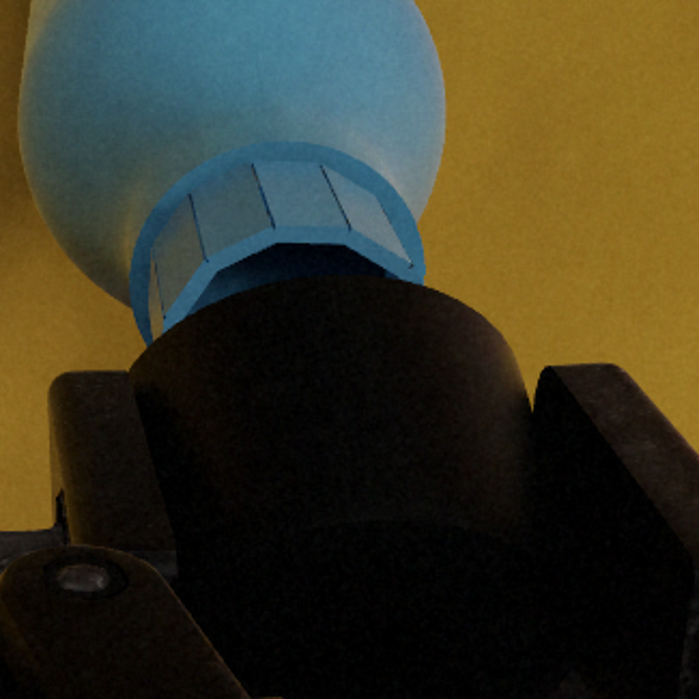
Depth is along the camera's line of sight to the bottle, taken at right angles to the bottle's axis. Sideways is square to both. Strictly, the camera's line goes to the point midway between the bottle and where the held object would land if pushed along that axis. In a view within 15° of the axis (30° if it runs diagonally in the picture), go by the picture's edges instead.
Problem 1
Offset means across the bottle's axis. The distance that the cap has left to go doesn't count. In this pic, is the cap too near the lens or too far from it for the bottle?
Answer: Too near

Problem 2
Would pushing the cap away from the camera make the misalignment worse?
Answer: No

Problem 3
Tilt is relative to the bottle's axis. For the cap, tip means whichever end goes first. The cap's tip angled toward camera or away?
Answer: toward

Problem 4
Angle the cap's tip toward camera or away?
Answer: away

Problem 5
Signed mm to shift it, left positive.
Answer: -0.8 mm

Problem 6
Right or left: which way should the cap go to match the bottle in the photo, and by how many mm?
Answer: Right, 0.8 mm

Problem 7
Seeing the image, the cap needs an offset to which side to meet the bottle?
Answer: The right
